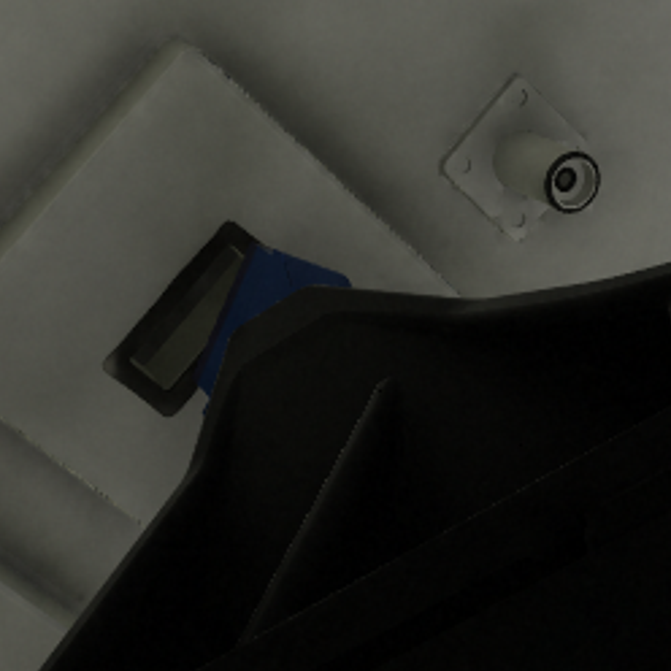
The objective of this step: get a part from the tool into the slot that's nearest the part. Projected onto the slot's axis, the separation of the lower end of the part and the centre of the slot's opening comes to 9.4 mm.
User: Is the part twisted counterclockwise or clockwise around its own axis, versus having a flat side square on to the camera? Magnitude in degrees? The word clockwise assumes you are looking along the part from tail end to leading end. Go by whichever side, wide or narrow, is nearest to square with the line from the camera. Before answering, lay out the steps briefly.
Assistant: Across its leading end, its midline runs from (214,385) to (274,248)
Square to the camera, that would run from (193,374) to (294,261)
So it's rolled about 21° counterclockwise
Answer: counterclockwise, 21°

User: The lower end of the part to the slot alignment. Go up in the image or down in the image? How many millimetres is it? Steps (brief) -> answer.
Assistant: Leading end at (244,317), slot at (199,318)
Gap along the axis ≈ 9.4 mm
Pushed straight in, it lands at (218,295)
Its miss has a component of 20.1 px up in the image
Scale that way ≈ 7.54 px/mm
Offset = 20.1 / 7.54 = 2.7 mm
Answer: down, 2.7 mm

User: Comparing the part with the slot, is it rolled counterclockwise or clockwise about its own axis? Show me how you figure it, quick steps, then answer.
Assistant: Across its leading end, its midline runs from (214,385) to (274,248)
Matched to the slot, that would run from (194,375) to (293,260)
So it's rolled about 19° counterclockwise
Answer: counterclockwise

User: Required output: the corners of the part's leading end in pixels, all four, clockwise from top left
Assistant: (251,240), (296,256), (237,393), (191,378)

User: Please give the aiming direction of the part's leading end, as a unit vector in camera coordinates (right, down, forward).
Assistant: [-0.40, -0.19, 0.89]

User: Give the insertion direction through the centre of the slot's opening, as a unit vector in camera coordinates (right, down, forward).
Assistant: [-0.41, -0.17, 0.90]

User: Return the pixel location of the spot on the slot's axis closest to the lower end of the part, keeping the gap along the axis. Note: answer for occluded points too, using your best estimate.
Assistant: (224,341)

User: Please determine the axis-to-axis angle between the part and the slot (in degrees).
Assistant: 1°
